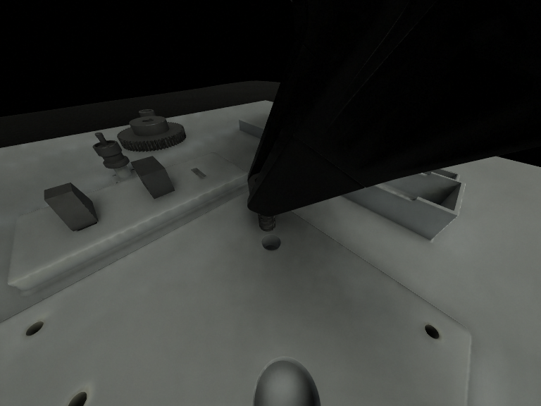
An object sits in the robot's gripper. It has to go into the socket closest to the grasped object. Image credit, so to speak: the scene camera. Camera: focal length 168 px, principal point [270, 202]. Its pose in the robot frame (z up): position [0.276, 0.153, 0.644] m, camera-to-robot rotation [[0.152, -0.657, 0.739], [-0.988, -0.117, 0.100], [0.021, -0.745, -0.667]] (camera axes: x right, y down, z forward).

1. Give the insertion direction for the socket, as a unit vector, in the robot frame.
[0.00, 0.00, -1.00]

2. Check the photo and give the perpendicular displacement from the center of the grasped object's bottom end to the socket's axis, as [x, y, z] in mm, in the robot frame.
[-9.1, -3.4, 0.0]

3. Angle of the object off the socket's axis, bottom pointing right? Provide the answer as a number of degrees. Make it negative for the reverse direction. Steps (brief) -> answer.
Bottom at [267, 225]
10 mm back along its center line: [266, 211]
If it were straight, that would be at [267, 211]
The difference has a component of 1.3 px left
At about 2.11 px/mm, that's 1.3 / 2.11 = 0.6 mm
Its back end leans asin(0.6 / 10) = 3° that way, so its bottom points right
Final answer: 3

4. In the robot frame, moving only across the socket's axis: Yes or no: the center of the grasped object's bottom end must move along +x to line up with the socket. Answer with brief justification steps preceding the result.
Move right ≈ 2.1 mm, along [0.14, -0.99, 0.00]
Move farther from the camera ≈ -9.5 mm, along [0.99, 0.14, 0.00]
x: 2.1 × 0.14 + -9.5 × 0.99 = -9.1 mm
Final answer: No

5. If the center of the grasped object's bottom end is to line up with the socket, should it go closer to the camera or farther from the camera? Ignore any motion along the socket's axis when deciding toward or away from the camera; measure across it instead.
Closer

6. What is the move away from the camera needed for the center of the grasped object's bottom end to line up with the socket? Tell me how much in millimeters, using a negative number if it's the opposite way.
-9.5

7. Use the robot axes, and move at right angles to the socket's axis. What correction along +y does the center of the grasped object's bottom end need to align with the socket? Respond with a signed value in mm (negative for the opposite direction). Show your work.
Move right ≈ 2.1 mm, along [0.14, -0.99, 0.00]
Move farther from the camera ≈ -9.5 mm, along [0.99, 0.14, 0.00]
y: 2.1 × -0.99 + -9.5 × 0.14 = -3.4 mm
Final answer: -3.4
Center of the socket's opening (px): [271, 241]
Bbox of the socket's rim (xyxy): [261, 234, 280, 250]
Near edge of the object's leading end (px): [267, 232]
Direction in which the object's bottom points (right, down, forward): [0.04, 0.75, 0.66]

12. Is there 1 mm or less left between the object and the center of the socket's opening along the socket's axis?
Yes
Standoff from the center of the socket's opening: 0.5 mm
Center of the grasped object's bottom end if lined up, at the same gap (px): [271, 241]
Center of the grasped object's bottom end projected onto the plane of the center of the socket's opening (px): [267, 226]
